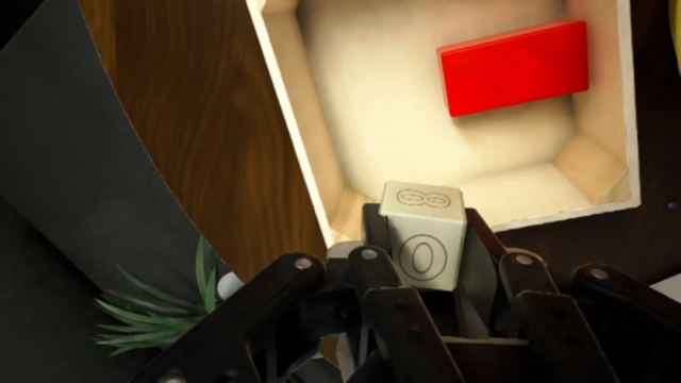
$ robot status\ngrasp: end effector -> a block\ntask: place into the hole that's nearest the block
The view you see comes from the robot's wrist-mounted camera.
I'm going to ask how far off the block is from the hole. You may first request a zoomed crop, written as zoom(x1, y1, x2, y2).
zoom(300, 120, 550, 370)
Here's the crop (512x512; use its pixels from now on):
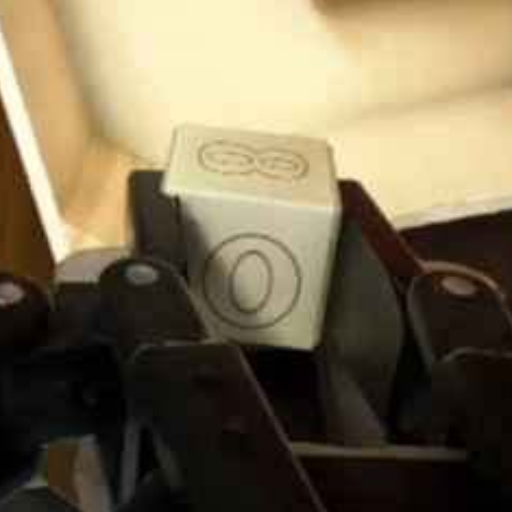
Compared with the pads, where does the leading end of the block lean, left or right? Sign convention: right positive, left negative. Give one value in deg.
0
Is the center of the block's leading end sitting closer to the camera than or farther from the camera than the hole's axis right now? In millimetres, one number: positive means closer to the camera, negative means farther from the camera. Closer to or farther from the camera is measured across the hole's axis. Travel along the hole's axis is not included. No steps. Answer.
0.5
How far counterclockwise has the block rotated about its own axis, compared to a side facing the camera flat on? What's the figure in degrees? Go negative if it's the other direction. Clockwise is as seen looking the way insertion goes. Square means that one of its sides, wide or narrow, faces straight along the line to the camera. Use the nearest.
4
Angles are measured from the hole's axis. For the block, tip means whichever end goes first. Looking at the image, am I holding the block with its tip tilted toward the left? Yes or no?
Yes
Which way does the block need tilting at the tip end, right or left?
Right
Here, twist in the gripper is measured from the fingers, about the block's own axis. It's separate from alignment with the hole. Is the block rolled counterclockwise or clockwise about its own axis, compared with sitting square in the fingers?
clockwise
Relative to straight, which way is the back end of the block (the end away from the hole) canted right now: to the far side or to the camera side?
Camera side
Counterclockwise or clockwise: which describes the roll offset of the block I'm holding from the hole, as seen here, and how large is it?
Clockwise, 3°.
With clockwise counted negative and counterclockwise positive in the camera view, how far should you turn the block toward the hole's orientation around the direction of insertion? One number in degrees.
+3°
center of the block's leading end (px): (234, 297)
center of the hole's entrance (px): (235, 398)
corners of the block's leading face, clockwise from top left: (162, 249), (310, 268), (319, 354), (149, 330)
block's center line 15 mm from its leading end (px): (244, 231)
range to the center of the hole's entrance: 19.7 cm
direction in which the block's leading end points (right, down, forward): [-0.05, 0.90, 0.43]
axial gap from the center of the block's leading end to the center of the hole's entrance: 23.8 mm
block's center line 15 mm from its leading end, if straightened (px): (223, 229)
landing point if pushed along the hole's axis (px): (251, 398)
